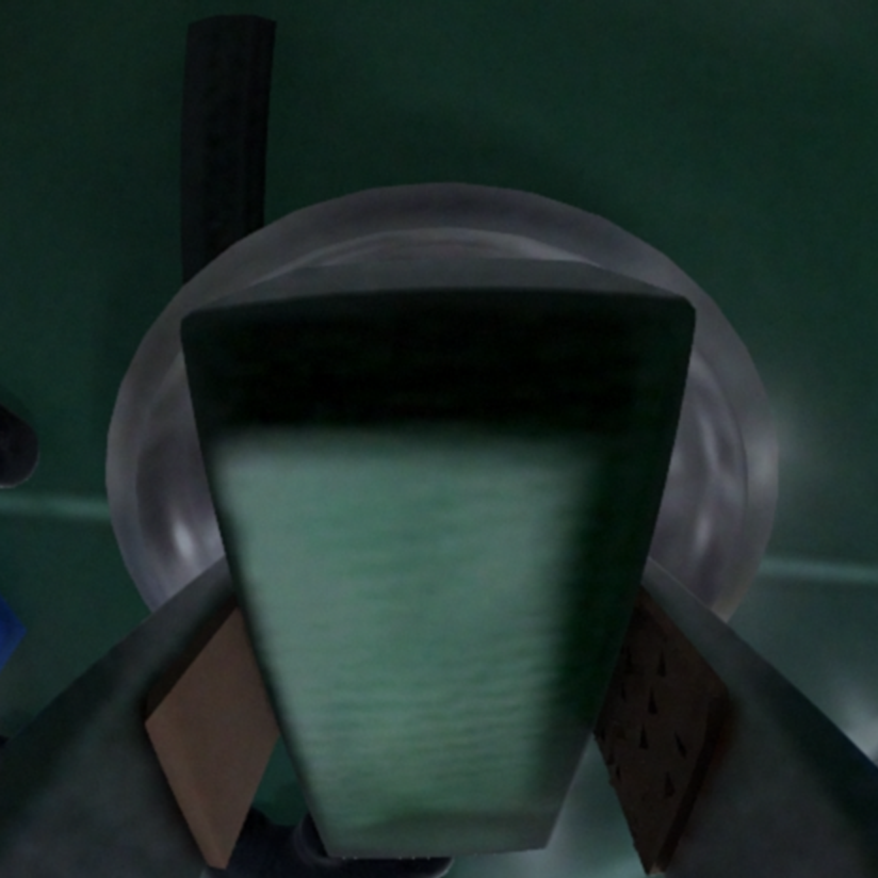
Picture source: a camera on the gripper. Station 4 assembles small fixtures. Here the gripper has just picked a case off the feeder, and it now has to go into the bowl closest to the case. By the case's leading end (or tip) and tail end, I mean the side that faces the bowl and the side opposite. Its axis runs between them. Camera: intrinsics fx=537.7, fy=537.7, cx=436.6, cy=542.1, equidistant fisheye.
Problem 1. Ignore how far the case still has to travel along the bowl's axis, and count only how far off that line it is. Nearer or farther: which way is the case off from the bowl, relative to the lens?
Nearer
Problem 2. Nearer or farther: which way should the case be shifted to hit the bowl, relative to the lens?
Farther
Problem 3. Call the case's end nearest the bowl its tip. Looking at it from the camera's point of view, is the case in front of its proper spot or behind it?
front
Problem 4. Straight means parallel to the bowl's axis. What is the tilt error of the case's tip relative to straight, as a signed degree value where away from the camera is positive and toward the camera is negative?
+4°
